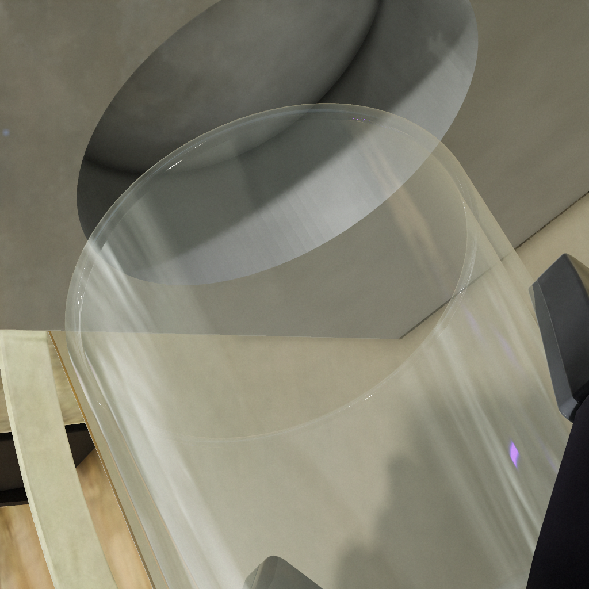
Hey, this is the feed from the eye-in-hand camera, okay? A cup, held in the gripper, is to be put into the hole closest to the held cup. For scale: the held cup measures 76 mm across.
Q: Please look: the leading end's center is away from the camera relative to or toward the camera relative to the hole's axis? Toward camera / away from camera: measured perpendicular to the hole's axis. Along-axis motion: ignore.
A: Away

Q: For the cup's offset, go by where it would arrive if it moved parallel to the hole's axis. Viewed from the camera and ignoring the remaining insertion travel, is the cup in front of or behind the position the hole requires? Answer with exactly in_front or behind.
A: behind
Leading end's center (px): (287, 302)
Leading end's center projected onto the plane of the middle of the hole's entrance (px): (236, 211)

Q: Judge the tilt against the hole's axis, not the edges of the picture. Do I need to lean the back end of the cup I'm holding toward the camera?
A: No.
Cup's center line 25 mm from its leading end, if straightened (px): (355, 423)
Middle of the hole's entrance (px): (290, 154)
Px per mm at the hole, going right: 5.5
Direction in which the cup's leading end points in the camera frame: [-0.34, -0.62, 0.70]
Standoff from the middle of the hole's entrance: 22 mm

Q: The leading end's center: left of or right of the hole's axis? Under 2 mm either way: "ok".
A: Left
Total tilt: 21 deg
